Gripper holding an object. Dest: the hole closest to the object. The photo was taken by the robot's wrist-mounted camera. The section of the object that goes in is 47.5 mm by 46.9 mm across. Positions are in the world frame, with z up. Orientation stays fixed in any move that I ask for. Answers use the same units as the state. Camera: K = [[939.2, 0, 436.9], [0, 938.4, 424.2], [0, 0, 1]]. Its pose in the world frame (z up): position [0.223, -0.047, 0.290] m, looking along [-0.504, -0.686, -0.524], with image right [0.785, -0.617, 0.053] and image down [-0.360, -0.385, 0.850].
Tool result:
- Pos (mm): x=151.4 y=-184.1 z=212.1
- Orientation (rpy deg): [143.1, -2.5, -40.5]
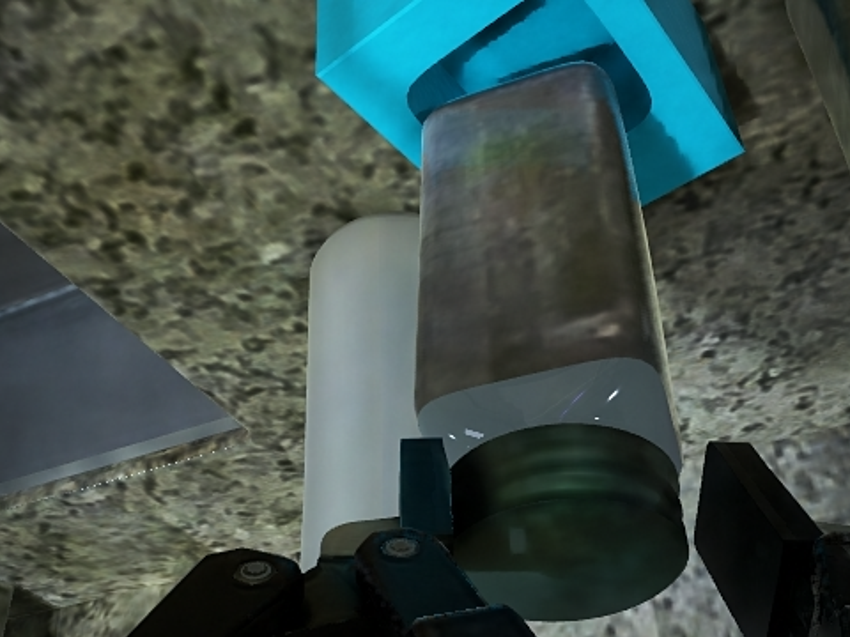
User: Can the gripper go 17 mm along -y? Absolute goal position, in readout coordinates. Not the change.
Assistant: x=151.4 y=-201.1 z=212.1
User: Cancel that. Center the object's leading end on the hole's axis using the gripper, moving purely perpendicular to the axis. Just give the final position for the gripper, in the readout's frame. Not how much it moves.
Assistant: x=158.0 y=-175.2 z=212.1
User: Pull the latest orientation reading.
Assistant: [143.1, -2.5, -40.5]
